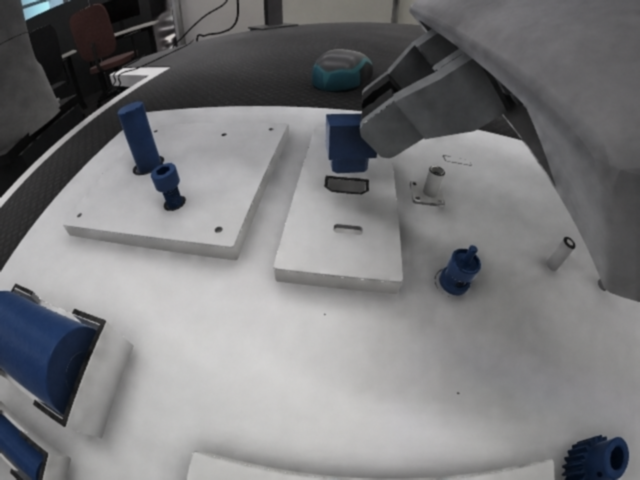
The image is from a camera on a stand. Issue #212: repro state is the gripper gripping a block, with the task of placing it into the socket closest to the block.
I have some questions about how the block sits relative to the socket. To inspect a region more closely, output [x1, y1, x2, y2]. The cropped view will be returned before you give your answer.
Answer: [300, 90, 430, 220]
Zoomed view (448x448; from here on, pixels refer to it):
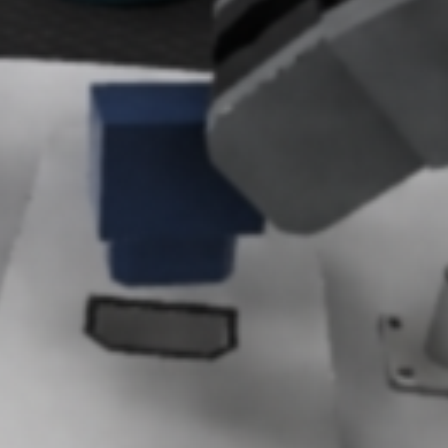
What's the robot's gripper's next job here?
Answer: Turn the block 13.6° clockwise, as seen from its rear end. Then push it straight in.
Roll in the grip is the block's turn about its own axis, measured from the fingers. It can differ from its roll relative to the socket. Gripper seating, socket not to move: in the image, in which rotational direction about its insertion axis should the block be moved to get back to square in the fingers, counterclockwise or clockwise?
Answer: Clockwise
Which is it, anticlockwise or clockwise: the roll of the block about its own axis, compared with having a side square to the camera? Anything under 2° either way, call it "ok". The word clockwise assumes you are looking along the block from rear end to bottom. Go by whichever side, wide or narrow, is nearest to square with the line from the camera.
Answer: Anticlockwise
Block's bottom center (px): [169, 269]
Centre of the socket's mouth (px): [161, 327]
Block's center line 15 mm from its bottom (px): [177, 171]
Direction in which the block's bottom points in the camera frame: [0.00, 0.66, 0.75]
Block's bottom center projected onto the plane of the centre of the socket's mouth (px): [164, 326]
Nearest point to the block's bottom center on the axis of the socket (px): [167, 270]
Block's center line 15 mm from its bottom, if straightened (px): [178, 170]
